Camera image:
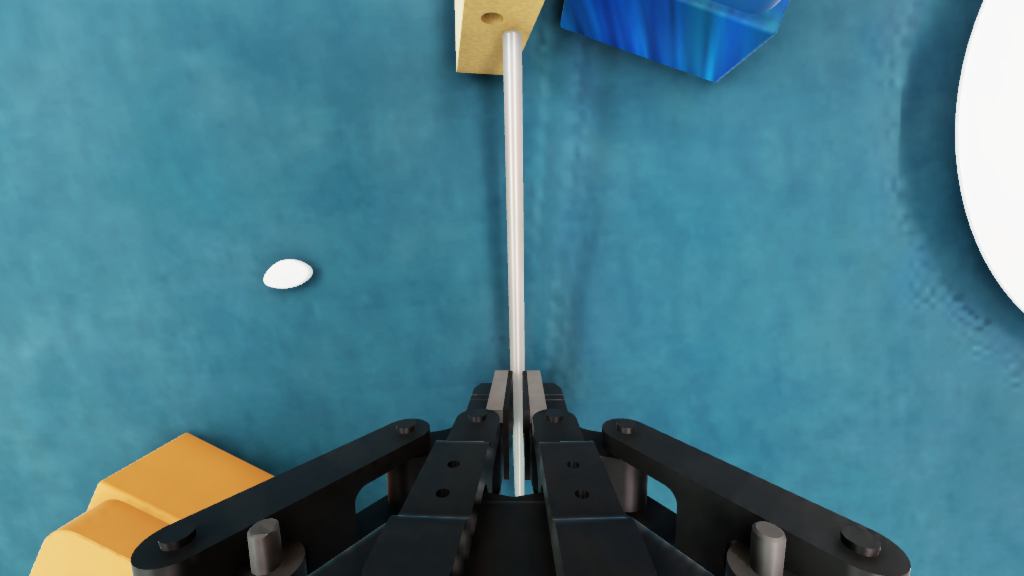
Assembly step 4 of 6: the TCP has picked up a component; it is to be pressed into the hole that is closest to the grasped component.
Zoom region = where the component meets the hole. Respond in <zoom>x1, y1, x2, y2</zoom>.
<zoom>440, 0, 610, 170</zoom>
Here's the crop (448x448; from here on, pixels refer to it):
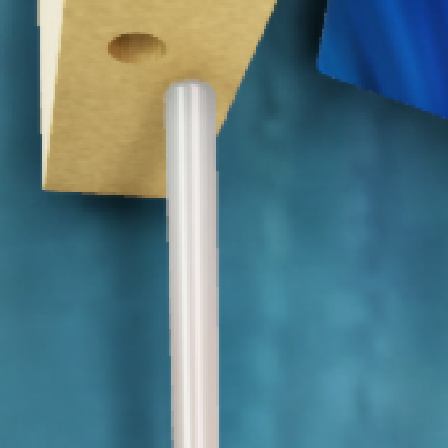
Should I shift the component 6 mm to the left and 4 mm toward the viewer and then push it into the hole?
No. Tilt the component's rear end 8° toward the viewer, pivoting on its leading end. Then make that move, and guide it straight in.
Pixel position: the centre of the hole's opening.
(137, 49)
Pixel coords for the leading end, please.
(190, 86)
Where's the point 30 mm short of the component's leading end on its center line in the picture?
(194, 361)
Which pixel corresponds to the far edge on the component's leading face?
(189, 94)
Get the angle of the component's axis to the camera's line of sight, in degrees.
73°
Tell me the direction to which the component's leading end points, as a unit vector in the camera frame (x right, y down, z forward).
[-0.02, -0.97, -0.25]
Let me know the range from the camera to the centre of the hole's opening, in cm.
14.4 cm
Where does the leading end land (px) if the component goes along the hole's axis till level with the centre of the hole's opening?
(190, 67)
